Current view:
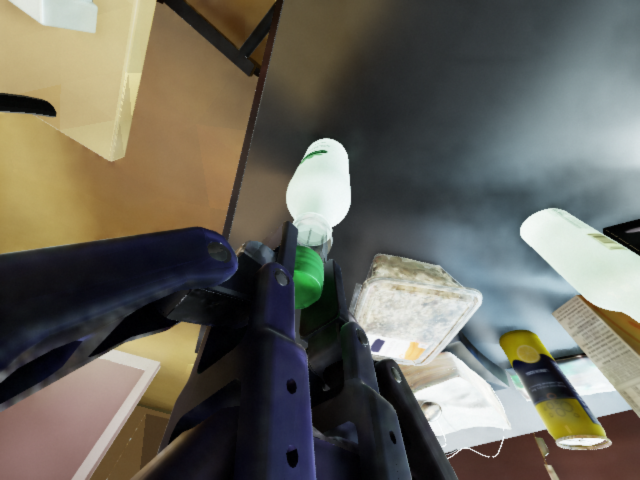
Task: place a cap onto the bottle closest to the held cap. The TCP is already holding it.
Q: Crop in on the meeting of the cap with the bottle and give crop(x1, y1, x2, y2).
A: crop(240, 210, 340, 310)
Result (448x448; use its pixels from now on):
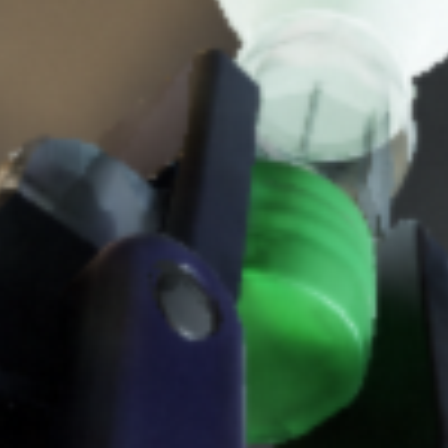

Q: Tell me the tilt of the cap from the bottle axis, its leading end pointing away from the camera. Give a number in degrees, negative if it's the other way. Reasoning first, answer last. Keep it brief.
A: If it were straight, the cap would be seen about 44° from end-on
It's seen about 41° from end-on
Its back end leans 44 - 41 = 3° toward the camera, so its leading end points away from the camera
=> 3

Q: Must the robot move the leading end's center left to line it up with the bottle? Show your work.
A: Leading end at [256, 246], bottle at [294, 224]
Gap along the axis ≈ 4.1 mm
Pushed straight on, it lands at [263, 221]
Its miss has a component of 31.0 px left
Scale that way ≈ 8.84 px/mm
Offset = 31.0 / 8.84 = 3.5 mm
=> no

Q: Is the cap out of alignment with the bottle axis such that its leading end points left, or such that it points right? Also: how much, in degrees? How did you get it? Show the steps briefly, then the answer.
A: Leading end at [256, 246]
10 mm back along its center line: [247, 310]
If it were straight, that would be at [239, 313]
The difference has a component of 7.0 px right
At about 9.83 px/mm, that's 7.0 / 9.83 = 0.7 mm
Its back end leans asin(0.7 / 10) = 4° that way, so its leading end points left
=> left, 4°

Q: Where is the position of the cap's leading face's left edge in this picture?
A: [139, 225]

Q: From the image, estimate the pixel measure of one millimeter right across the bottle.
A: 8.8

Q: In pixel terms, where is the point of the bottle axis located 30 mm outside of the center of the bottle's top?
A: [245, 447]

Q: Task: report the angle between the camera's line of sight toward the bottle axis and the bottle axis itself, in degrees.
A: 42°
